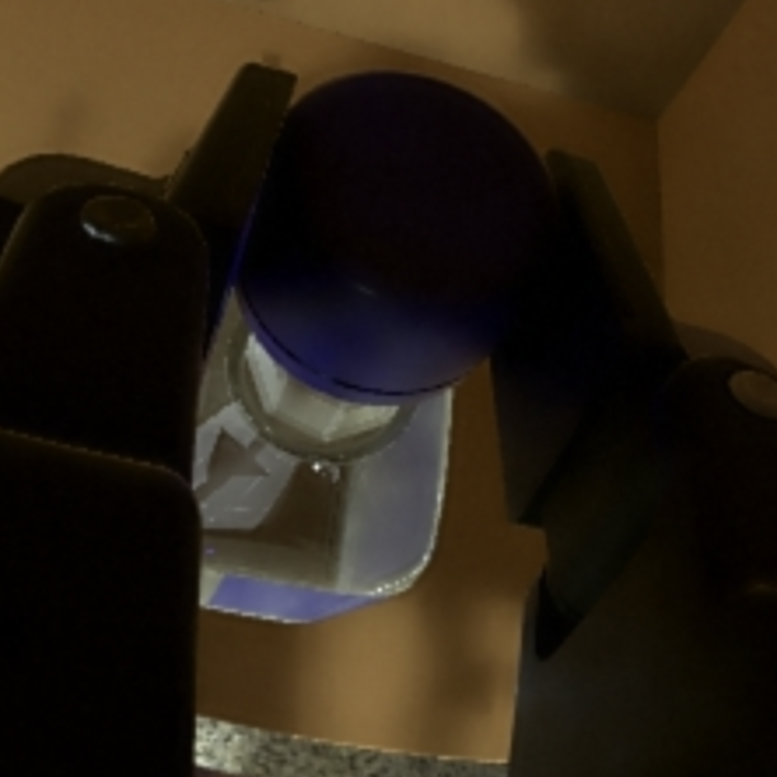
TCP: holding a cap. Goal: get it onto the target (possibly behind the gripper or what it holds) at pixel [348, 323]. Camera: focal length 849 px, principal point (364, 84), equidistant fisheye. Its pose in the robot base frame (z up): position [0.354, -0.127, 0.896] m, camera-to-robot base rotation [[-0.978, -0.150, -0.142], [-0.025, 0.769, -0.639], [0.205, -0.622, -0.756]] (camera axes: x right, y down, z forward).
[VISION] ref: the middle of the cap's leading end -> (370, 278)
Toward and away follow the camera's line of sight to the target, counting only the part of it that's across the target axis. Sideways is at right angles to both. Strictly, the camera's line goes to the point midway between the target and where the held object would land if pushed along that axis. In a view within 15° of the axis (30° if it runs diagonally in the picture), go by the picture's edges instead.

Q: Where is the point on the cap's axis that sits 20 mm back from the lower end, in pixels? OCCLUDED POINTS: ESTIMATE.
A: (426, 171)
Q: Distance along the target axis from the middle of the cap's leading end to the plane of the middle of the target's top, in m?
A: 0.0248 m
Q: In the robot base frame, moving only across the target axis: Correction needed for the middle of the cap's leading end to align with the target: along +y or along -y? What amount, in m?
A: -y, 0.0051 m
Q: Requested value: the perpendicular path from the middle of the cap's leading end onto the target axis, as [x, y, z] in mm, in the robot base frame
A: [-2.2, -5.1, 0.0]
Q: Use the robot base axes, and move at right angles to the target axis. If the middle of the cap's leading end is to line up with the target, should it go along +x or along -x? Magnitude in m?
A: -x, 0.0022 m
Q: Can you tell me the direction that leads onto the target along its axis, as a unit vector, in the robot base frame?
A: [0.00, 0.00, -1.00]
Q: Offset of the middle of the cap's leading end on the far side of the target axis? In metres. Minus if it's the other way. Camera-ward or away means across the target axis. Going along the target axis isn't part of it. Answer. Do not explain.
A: -0.0056
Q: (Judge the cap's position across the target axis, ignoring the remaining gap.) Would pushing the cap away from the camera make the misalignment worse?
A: No
